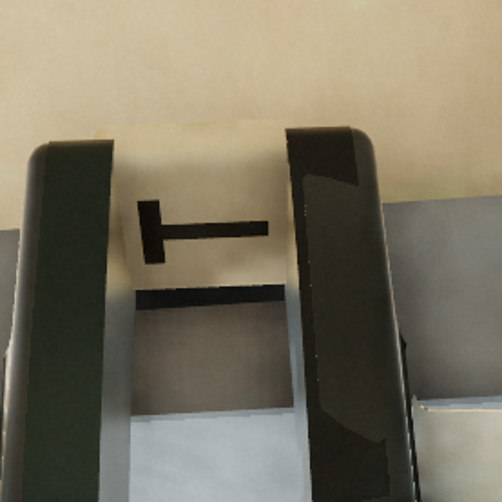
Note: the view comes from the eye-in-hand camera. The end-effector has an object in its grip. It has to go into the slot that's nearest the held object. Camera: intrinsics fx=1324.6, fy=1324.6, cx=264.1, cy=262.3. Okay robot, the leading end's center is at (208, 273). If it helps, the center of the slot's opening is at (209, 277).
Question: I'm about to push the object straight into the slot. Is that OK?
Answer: No. Swing the object's back end 7° left, pivoting on its leading end. Twist it 3° clockwise, as seen from its back end. Move the object 4.7 mm to the far side. Then slide it straight in.
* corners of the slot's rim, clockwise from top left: (106, 256), (315, 242), (316, 299), (100, 312)
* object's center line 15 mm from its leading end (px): (201, 169)
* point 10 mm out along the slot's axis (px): (192, 216)
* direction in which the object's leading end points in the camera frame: [0.00, 0.60, 0.80]
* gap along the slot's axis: 6.9 mm
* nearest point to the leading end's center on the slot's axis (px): (198, 235)
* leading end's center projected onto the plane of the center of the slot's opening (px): (219, 314)
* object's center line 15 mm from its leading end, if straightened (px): (181, 171)
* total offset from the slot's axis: 4.7 mm
